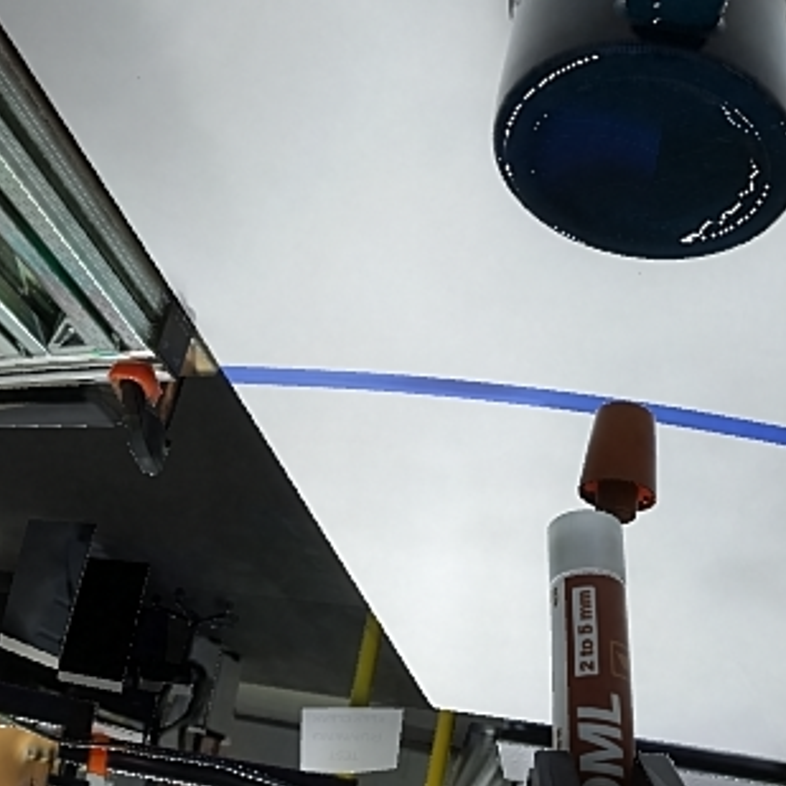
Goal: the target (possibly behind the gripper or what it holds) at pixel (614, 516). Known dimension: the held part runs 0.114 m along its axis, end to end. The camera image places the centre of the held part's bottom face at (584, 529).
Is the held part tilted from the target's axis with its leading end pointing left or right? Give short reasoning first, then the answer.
Leading end at (584, 529)
50 mm back along its center line: (593, 730)
If it were straight, that would be at (556, 737)
The difference has a component of 35.7 px right
At about 4.59 px/mm, that's 35.7 / 4.59 = 7.8 mm
Its tail end leans asin(7.8 / 50) = 9° that way, so its leading end points left
Final answer: Left
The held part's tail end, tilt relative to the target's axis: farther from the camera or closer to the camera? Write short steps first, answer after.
If it were straight, the held part would be seen about 67° from end-on
It's seen about 58° from end-on
Its tail end leans 67 - 58 = 9° closer to the camera, so its leading end points farther from the camera
Final answer: Closer
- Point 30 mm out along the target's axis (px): (600, 637)
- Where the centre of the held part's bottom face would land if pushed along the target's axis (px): (586, 514)
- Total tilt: 13 degrees
